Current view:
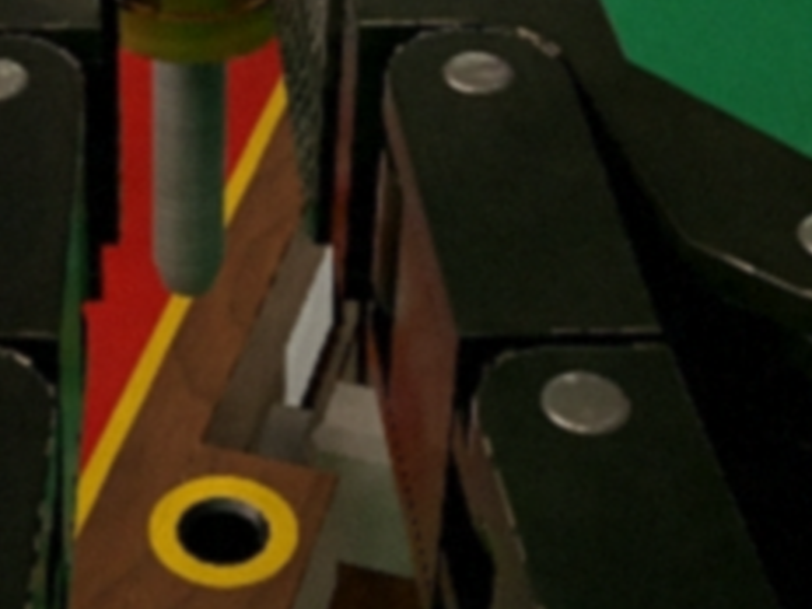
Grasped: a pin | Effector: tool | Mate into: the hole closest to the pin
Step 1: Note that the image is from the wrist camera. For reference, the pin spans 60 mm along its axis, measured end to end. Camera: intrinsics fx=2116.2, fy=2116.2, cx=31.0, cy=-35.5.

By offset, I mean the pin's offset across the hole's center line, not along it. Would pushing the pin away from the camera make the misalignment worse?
Yes
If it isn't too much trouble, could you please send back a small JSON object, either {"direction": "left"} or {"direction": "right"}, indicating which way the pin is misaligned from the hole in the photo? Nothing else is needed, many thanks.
{"direction": "left"}
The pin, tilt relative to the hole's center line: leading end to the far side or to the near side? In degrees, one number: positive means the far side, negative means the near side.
-8
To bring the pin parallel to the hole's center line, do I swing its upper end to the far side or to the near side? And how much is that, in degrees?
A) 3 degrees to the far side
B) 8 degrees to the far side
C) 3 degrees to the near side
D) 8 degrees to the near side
D
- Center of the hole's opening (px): (223, 530)
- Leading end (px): (188, 286)
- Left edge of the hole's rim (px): (181, 529)
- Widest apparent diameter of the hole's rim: 83 px
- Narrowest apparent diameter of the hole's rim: 61 px
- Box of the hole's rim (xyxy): [182, 500, 264, 561]
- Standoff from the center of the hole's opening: 22.6 mm
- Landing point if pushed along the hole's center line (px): (192, 482)
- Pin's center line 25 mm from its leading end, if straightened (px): (183, 39)
